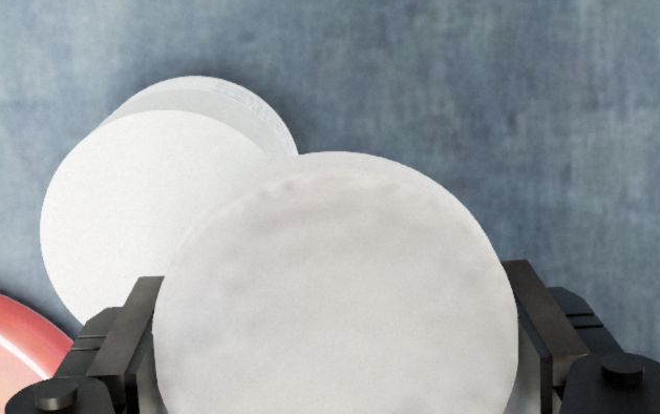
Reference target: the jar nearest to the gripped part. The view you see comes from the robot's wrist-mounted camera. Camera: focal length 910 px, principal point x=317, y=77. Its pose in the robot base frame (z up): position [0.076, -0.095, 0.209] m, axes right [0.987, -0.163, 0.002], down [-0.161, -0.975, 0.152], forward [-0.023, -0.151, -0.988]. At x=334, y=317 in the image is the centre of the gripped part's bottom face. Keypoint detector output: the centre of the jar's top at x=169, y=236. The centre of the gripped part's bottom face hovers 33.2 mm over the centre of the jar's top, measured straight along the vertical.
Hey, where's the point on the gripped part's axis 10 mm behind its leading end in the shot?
x=335, y=348
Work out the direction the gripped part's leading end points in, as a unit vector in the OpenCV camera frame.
[0.00, -0.18, 0.98]
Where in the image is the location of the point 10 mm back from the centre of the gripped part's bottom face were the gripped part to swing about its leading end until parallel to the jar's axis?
x=335, y=347
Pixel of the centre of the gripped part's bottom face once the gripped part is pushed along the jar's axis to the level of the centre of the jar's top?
x=331, y=244
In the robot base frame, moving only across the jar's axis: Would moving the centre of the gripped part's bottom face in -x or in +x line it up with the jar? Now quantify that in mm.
29.6 mm -x
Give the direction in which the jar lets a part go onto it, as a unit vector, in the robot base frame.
[0.00, 0.00, -1.00]
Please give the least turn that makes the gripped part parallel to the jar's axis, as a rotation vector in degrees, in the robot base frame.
[-1, 0, 0]
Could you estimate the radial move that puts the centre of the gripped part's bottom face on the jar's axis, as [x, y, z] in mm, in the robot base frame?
[-29.6, 6.4, 0.0]
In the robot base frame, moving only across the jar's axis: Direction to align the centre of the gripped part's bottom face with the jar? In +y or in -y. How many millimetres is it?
6.4 mm +y
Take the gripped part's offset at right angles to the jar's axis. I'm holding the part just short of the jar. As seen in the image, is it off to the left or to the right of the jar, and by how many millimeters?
To the right, 29.9 mm
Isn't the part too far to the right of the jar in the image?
Yes
